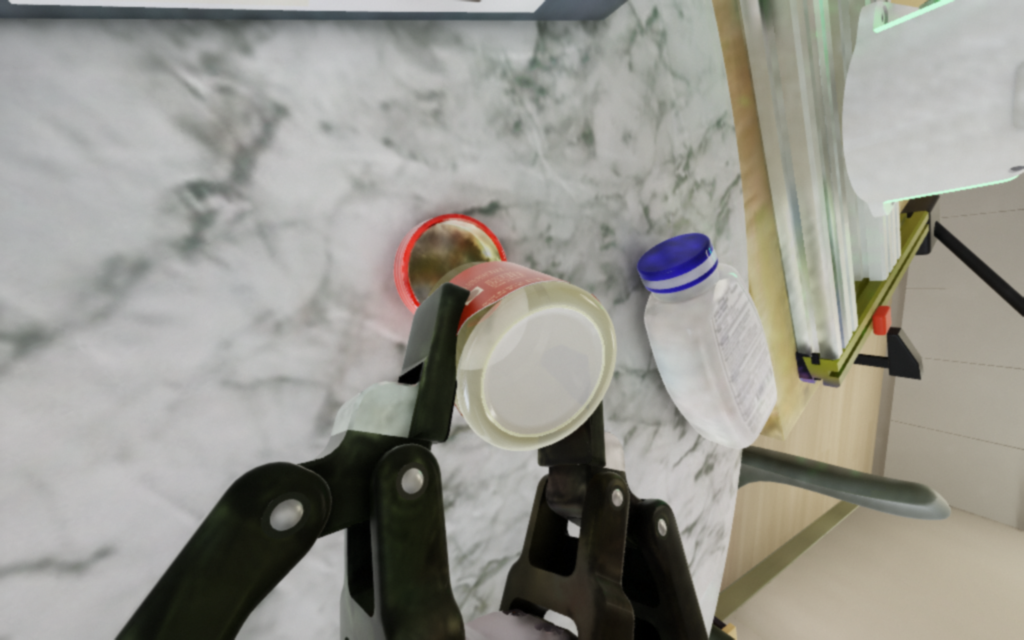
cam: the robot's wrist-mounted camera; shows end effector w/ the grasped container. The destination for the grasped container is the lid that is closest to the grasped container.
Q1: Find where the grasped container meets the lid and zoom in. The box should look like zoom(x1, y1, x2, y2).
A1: zoom(240, 120, 590, 470)
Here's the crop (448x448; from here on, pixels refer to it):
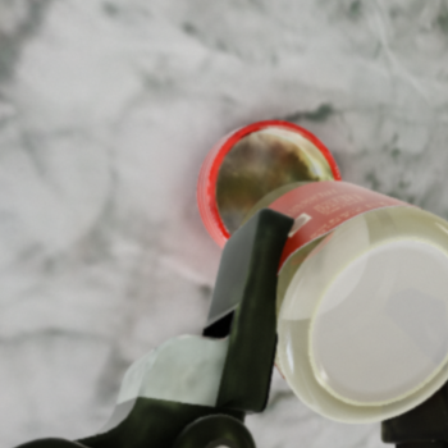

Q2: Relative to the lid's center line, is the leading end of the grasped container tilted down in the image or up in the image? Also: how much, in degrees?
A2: Up, 12 deg

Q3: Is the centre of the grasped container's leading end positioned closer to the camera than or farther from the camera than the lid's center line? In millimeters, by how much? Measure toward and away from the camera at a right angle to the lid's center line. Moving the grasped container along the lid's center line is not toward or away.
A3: Farther, 1.5 mm

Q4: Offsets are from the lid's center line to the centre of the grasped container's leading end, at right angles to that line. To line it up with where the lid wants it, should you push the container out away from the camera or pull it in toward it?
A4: Pull in

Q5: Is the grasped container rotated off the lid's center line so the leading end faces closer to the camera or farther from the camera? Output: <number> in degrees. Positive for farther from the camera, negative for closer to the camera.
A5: 6

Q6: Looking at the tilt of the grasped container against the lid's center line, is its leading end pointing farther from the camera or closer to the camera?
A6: Farther
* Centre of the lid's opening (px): x=282, y=194
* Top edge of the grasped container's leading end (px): x=313, y=181
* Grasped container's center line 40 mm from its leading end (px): x=373, y=309
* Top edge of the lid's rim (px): x=284, y=125
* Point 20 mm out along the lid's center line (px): x=313, y=192
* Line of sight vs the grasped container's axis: 27 deg
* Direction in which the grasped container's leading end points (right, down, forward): [-0.43, -0.29, 0.86]
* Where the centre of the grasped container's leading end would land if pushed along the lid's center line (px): x=285, y=250
